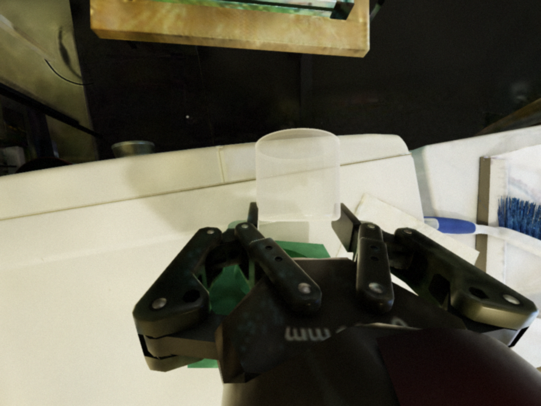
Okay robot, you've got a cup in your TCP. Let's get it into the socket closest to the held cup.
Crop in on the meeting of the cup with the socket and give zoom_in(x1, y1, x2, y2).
zoom_in(150, 80, 410, 340)
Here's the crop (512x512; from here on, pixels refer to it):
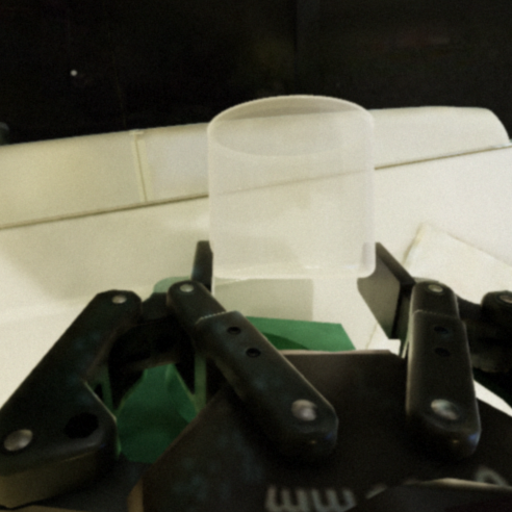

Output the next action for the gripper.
Swing the cup's back end 11° right and 24° closer to the camera, pivoting on its leading end. Move the cup 5.5 mm left and 18.2 mm closer to the camera. Then slide it straight in.
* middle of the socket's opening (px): (257, 379)
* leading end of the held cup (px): (290, 277)
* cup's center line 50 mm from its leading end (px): (288, 150)
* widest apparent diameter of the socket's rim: 187 px
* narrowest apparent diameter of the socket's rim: 119 px
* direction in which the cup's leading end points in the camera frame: [0.00, 0.99, -0.10]
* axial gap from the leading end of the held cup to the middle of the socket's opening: 35.0 mm
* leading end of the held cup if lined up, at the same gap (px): (271, 295)
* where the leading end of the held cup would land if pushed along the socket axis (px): (276, 355)
